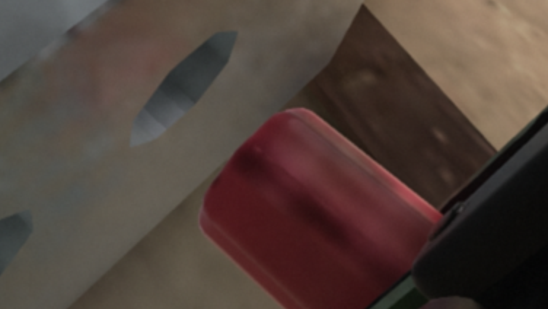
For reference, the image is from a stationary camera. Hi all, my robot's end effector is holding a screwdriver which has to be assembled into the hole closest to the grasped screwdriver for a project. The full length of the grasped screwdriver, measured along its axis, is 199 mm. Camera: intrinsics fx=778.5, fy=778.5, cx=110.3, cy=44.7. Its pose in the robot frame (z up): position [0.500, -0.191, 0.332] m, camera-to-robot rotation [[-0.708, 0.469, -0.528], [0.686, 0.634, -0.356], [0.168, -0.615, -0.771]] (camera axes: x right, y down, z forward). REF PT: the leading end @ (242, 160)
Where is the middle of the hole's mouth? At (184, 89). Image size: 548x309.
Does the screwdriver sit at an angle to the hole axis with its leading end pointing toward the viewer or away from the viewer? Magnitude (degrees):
Away, 2°
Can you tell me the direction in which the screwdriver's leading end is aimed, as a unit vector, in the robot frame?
[0.01, -1.00, -0.05]
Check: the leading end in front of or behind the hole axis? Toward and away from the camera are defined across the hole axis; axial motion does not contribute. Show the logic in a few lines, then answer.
Leading end at (242, 160), hole at (184, 89)
Gap along the axis ≈ 15.3 mm
Pushed straight in, it lands at (168, 92)
Its miss has a component of 9.0 px toward the viewer
Scale that way ≈ 1.65 px/mm
Offset = 9.0 / 1.65 = 5.5 mm
Final answer: In front
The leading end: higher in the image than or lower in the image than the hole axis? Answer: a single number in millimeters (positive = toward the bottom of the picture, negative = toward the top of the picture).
2.1
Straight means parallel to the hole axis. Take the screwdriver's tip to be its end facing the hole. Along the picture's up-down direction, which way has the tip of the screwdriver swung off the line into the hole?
Downward
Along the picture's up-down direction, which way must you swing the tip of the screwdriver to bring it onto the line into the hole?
Upward
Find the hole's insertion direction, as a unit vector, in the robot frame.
[0.00, -1.00, 0.00]
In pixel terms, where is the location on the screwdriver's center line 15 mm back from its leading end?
(324, 230)
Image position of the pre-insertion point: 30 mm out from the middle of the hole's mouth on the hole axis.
(330, 222)
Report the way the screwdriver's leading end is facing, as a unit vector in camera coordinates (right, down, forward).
[-0.70, -0.59, 0.39]
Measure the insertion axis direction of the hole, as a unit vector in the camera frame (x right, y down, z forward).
[-0.69, -0.63, 0.36]
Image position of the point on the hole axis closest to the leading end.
(255, 153)
